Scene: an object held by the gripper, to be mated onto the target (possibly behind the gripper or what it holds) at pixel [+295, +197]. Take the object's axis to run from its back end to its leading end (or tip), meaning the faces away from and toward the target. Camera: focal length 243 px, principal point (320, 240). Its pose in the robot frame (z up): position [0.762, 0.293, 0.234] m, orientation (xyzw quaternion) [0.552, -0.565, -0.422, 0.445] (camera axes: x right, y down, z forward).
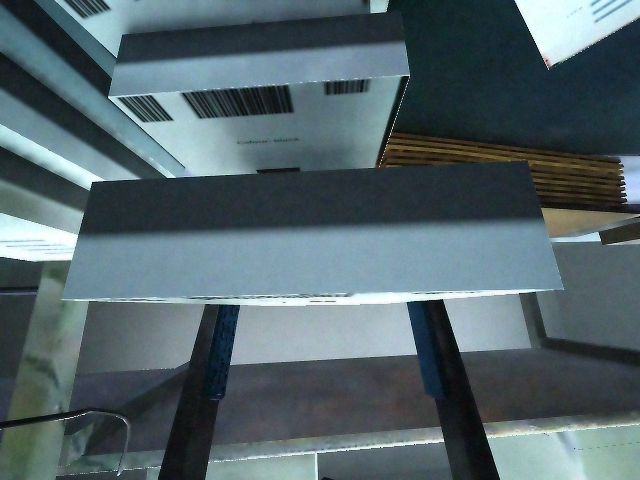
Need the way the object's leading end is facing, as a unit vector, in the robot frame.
[-0.02, -0.02, -1.00]
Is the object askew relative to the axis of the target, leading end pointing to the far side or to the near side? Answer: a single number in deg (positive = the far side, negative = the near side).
+1
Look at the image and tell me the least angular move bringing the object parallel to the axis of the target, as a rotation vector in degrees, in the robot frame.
[1, -1, 0]
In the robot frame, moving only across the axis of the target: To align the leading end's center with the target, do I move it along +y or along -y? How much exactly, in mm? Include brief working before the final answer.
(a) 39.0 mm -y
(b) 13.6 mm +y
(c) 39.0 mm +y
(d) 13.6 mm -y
Move right ≈ -13.1 mm, along [-0.04, -1.00, 0.00]
Move to the far side ≈ 13.3 mm, along [-1.00, 0.04, 0.00]
y: -13.1 × -1.0 + 13.3 × 0.04 = 13.6 mm
Answer: b
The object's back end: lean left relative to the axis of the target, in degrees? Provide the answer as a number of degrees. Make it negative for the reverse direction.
+1
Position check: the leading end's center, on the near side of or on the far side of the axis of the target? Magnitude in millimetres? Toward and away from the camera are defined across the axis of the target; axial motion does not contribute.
Near side, 13.3 mm
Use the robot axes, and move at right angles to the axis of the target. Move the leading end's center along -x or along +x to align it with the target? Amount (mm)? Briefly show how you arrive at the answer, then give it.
Move right ≈ -13.1 mm, along [-0.04, -1.00, 0.00]
Move to the far side ≈ 13.3 mm, along [-1.00, 0.04, 0.00]
x: -13.1 × -0.04 + 13.3 × -1.0 = -12.8 mm
Answer: -x, 12.8 mm
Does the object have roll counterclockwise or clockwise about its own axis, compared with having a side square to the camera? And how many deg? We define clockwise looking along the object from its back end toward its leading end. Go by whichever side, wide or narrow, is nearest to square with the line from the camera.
Counterclockwise, 3°
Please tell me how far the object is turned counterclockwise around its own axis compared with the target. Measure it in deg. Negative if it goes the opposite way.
0
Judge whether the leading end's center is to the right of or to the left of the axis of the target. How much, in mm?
Right, 13.1 mm
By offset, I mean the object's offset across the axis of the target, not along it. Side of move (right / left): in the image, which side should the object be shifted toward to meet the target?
Left
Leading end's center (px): (321, 253)
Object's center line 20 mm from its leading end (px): (321, 294)
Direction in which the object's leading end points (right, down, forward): [-0.02, -0.96, 0.27]
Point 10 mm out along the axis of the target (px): (295, 213)
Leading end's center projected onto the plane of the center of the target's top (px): (318, 187)
